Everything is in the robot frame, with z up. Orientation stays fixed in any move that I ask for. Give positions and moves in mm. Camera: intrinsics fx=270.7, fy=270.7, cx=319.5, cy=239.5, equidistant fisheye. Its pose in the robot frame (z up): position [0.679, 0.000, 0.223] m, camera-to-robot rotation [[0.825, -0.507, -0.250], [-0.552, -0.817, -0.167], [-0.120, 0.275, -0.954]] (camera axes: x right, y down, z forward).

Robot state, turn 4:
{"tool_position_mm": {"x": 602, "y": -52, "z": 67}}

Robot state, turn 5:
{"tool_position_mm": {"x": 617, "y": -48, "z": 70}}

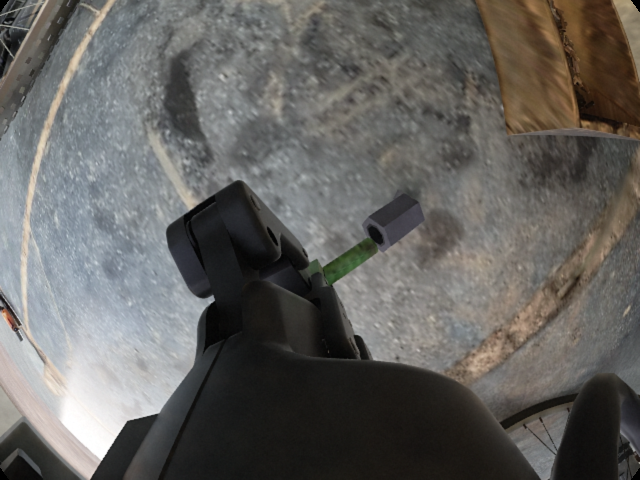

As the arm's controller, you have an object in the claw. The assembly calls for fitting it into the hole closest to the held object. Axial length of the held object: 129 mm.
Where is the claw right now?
{"x": 617, "y": -48, "z": 70}
